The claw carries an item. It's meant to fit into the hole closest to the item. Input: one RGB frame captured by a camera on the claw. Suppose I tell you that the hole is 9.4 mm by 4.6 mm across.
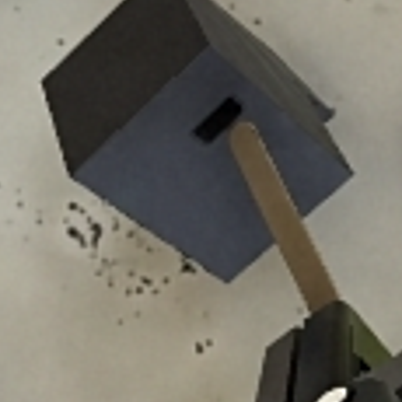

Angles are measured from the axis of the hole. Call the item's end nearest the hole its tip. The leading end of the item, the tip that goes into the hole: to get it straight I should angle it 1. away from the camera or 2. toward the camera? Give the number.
1

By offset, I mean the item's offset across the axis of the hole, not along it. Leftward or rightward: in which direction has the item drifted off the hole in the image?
Rightward

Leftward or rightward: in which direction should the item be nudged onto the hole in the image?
Leftward

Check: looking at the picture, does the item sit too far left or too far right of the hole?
Too far right

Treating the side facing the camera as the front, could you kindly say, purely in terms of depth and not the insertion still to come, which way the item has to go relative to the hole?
Toward the front
